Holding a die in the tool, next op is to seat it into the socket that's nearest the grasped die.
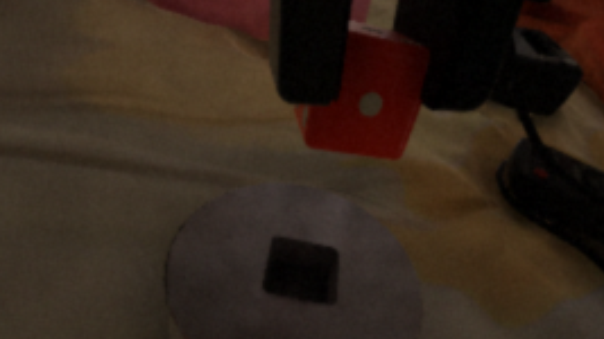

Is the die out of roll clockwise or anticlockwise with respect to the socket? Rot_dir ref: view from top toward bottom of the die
anticlockwise

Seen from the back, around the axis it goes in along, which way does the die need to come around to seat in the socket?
Clockwise

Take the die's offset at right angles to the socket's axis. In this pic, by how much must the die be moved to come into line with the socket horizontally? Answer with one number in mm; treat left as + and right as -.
-1.1 mm

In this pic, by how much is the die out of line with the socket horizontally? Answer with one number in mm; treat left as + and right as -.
+1.1 mm

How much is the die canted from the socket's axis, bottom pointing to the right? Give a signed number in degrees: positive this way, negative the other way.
4

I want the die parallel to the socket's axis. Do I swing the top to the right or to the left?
right

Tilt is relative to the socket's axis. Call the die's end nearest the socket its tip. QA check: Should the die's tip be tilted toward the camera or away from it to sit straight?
The tip should be tilted 12° away from the camera.

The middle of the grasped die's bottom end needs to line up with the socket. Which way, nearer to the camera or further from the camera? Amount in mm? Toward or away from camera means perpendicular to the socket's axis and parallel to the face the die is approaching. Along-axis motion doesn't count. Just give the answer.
nearer, 1.8 mm

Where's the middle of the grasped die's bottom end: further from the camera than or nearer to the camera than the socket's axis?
further

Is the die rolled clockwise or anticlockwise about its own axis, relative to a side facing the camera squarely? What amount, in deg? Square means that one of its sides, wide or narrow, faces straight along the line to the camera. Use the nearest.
anticlockwise, 18 degrees

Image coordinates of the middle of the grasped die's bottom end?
(343, 137)

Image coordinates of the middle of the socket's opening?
(303, 268)

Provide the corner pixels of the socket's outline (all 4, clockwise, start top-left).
(272, 234), (339, 248), (337, 306), (261, 292)

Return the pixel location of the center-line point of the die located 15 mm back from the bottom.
(370, 33)

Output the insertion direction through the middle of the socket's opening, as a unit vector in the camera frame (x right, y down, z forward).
[-0.24, 0.63, 0.74]

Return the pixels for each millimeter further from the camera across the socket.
3.5

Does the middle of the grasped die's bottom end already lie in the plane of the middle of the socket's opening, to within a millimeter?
no

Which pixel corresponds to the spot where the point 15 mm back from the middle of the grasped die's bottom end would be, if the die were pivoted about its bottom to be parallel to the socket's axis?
(376, 41)

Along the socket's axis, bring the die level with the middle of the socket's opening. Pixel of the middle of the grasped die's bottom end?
(300, 261)
